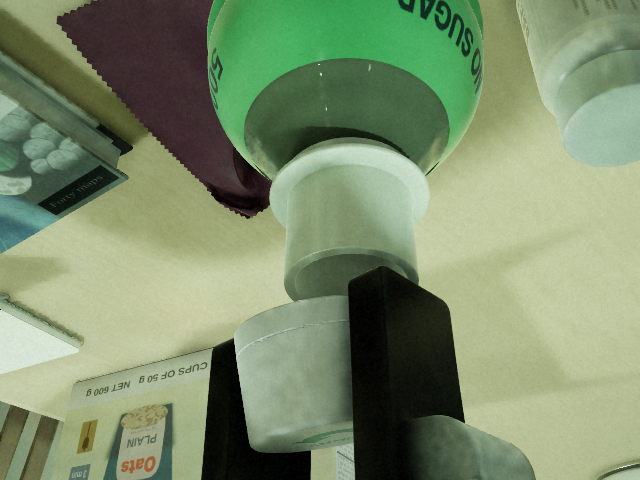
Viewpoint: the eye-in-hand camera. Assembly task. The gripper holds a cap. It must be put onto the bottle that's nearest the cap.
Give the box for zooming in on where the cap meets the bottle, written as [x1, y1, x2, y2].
[160, 100, 540, 480]
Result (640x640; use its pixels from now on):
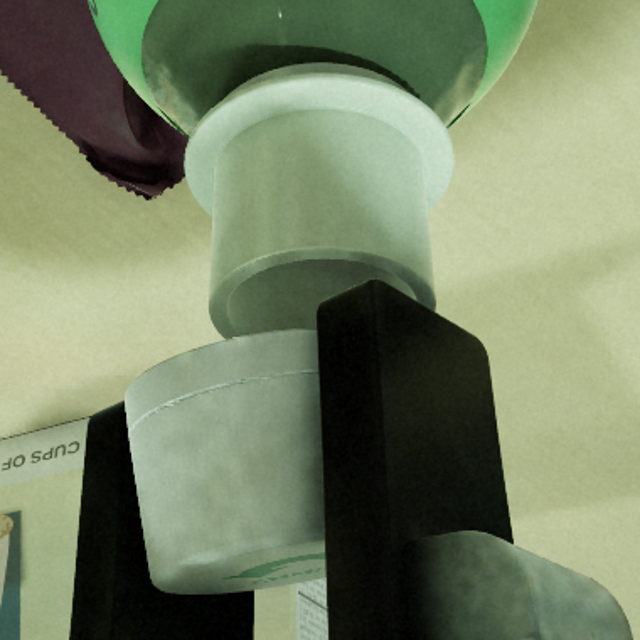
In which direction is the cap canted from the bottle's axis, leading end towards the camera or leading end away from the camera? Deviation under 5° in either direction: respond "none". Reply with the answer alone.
towards
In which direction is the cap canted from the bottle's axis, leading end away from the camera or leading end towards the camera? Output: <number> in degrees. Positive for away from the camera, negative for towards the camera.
-11
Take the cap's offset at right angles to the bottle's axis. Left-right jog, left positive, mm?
-7 mm
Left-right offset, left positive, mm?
7 mm
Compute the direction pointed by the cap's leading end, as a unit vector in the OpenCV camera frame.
[-0.16, -0.90, 0.42]
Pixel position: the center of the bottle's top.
(322, 313)
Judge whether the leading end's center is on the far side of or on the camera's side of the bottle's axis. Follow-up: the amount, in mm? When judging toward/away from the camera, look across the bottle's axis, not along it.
far side, 5 mm
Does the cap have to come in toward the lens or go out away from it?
in
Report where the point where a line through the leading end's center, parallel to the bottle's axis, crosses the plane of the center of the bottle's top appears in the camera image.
(261, 339)
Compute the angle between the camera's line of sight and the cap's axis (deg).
73°
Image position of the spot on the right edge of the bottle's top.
(437, 313)
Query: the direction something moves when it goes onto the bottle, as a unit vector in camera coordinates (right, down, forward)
[0.01, -0.81, 0.58]
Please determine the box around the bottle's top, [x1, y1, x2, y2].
[209, 248, 436, 368]
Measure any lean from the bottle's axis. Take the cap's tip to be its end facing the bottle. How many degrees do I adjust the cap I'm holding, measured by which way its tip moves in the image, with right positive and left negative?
10°
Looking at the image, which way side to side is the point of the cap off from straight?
Left
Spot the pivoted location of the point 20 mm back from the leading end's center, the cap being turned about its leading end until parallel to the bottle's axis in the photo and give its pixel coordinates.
(258, 552)
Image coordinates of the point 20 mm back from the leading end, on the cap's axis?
(291, 559)
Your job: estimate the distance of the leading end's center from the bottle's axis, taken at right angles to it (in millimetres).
9 mm
